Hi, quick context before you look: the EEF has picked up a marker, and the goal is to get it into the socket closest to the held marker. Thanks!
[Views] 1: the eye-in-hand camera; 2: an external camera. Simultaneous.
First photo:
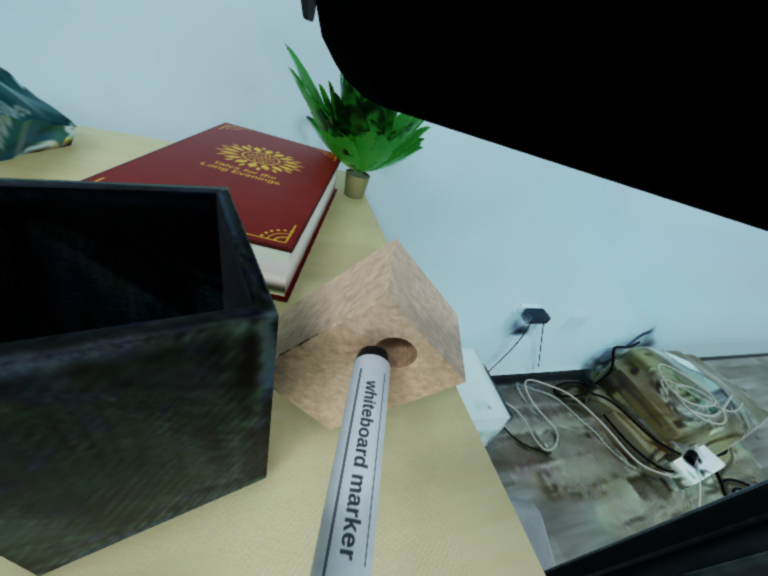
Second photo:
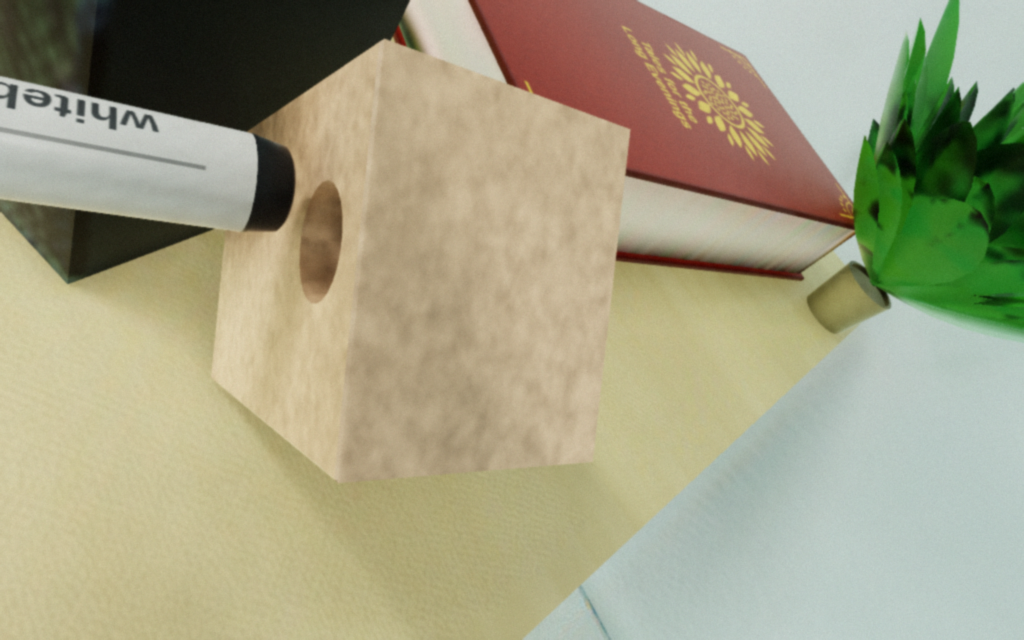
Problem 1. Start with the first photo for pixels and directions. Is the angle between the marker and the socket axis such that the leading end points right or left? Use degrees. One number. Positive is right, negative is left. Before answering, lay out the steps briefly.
Leading end at (373, 355)
50 mm back along its center line: (356, 470)
If it were straight, that would be at (353, 469)
The difference has a component of 2.7 px right
At about 3.02 px/mm, that's 2.7 / 3.02 = 0.9 mm
Its tail end leans asin(0.9 / 50) = 1° that way, so its leading end points left
=> -1
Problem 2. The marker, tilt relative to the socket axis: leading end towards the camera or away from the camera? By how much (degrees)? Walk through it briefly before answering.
Leading end at (373, 355)
50 mm back along its center line: (356, 470)
If it were straight, that would be at (353, 469)
The difference has a component of 0.2 px away from the camera
At about 1.37 px/mm, that's 0.2 / 1.37 = 0.1 mm
Its tail end leans asin(0.1 / 50) = 0° that way
=> 0°
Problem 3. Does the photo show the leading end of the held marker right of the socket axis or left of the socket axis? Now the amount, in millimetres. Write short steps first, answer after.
Leading end at (373, 355), socket at (395, 353)
Gap along the axis ≈ 5.0 mm
Pushed straight in, it lands at (375, 347)
Its miss has a component of 20.7 px left
Scale that way ≈ 2.11 px/mm
Offset = 20.7 / 2.11 = 9.8 mm
=> left, 9.8 mm
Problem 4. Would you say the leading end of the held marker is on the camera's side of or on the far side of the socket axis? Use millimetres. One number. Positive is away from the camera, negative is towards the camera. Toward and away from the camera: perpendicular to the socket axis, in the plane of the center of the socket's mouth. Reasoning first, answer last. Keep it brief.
The first photo: leading end at (373, 355), socket at (395, 353)
The second photo: leading end at (284, 190), socket at (319, 242)
Let g be the gap along the axis, d the offset away from the first photo's camera, and s the offset to the right in the first photo
s ≈ -9.8 mm
In the first photo it looks 1.9 mm out along the axis: 0.74 g + 0.67 d + 0.03 s = 1.9
In the second photo it looks -7.9 mm across the axis (down is positive): 0.78 d + 0.63 s = -7.9
Solving: g = 5.0 mm, d = -2.2 mm
=> -2.2
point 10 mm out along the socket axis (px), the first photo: (393, 370)
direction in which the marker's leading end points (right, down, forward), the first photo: [0.09, -0.59, 0.80]
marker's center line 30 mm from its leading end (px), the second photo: (70, 151)
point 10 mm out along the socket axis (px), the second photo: (257, 233)
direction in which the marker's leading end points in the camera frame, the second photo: [0.80, 0.06, 0.60]
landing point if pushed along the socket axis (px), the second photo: (313, 195)
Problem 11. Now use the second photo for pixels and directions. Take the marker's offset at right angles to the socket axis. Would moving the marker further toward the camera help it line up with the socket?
Yes
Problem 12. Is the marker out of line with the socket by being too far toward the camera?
No
